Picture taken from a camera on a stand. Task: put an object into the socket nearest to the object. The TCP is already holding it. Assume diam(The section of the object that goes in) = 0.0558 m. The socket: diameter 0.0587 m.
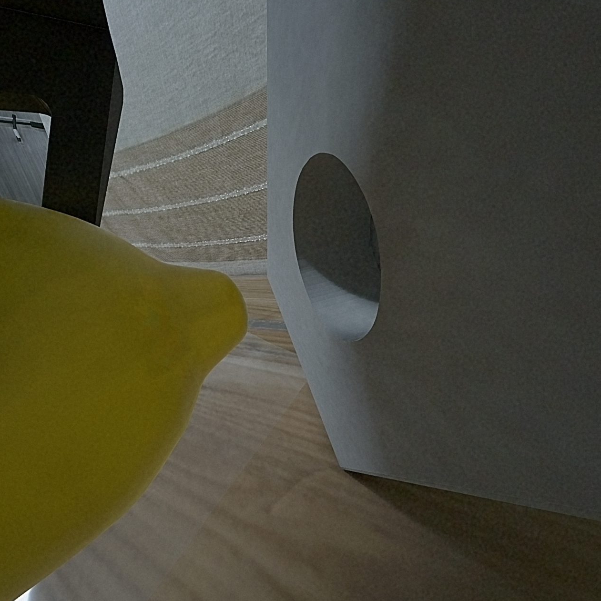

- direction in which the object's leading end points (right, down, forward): [0.85, -0.32, 0.42]
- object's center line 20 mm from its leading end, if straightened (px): (149, 325)
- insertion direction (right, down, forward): [0.93, -0.25, 0.27]
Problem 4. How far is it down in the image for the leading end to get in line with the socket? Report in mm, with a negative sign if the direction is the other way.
-7
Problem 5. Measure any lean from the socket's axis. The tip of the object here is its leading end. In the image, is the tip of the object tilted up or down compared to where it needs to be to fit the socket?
up
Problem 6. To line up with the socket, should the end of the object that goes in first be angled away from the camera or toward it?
toward
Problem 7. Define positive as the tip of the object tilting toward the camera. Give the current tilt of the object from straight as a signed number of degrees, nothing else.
-10
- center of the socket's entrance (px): (324, 255)
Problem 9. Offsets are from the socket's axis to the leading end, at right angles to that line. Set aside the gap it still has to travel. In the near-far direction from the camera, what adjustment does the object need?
Move it farther from the camera.
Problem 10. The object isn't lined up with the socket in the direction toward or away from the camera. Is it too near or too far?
Too near
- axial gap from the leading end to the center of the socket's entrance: 30 mm
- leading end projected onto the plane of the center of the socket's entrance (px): (355, 274)
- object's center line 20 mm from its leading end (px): (148, 334)
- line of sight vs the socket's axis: 66°
